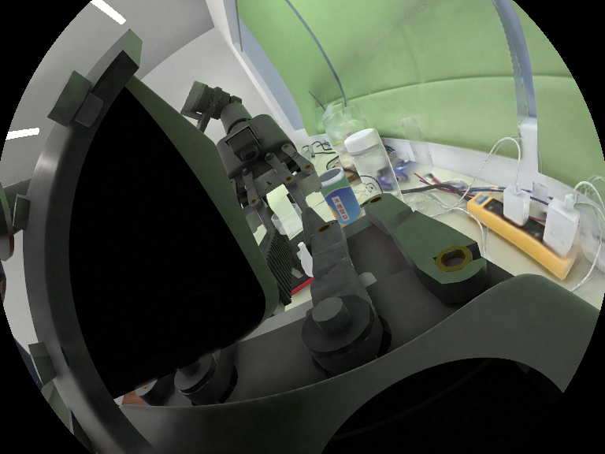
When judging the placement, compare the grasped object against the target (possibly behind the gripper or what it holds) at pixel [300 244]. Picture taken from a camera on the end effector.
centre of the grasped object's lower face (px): (295, 232)
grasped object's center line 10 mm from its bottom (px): (289, 220)
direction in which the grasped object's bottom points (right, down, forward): [0.43, 0.78, 0.46]
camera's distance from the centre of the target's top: 15.5 cm
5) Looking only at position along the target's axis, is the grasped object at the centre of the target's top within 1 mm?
no
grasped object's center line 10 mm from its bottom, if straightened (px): (288, 220)
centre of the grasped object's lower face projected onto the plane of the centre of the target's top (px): (305, 246)
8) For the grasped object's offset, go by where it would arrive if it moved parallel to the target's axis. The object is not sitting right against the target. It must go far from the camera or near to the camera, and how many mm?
Far from the camera, by 6.4 mm.
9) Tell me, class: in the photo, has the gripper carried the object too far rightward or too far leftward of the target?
It has carried it too far rightward.
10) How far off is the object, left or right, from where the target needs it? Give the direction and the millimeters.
2.0 mm right
